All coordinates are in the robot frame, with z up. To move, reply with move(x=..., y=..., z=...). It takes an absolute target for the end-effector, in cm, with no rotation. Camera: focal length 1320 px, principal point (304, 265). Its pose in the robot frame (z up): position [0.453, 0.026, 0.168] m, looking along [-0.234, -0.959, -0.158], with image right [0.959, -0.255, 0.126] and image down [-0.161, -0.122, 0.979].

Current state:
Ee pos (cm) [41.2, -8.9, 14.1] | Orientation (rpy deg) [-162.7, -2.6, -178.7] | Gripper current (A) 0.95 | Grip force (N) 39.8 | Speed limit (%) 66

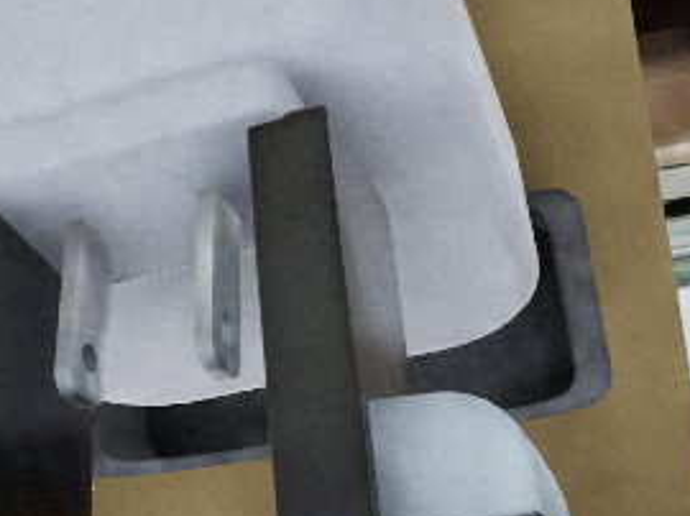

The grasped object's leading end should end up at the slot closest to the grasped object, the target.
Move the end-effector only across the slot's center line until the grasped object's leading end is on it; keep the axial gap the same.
move(x=41.0, y=-8.9, z=14.4)
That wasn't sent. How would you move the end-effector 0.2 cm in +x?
move(x=41.4, y=-8.9, z=14.1)
